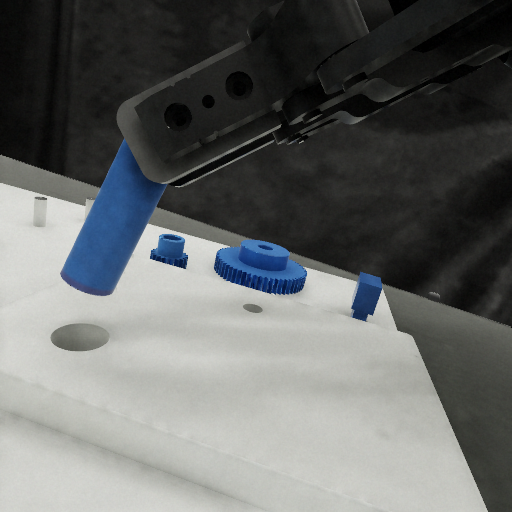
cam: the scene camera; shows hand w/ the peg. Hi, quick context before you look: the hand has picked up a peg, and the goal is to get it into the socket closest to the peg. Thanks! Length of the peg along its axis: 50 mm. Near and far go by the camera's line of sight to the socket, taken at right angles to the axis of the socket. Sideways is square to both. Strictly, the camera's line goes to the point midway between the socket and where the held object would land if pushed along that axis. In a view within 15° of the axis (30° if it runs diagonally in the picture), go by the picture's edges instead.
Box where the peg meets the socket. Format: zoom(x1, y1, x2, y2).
zoom(0, 110, 290, 400)
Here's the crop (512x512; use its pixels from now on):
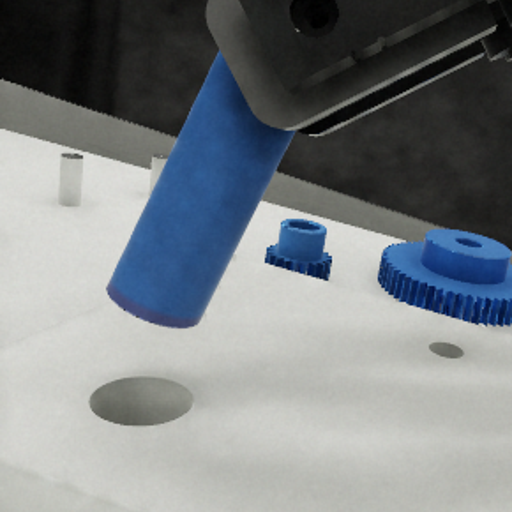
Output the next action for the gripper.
Tilt the peg's top 18 deg left, pivoting on its lower end. Then push it straight in.
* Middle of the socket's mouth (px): [142, 399]
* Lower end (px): [153, 306]
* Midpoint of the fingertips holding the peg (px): [298, 61]
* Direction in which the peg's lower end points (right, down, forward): [-0.48, 0.87, 0.11]
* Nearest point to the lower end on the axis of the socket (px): [151, 306]
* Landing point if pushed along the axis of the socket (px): [144, 398]
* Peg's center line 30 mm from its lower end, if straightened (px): [170, 134]
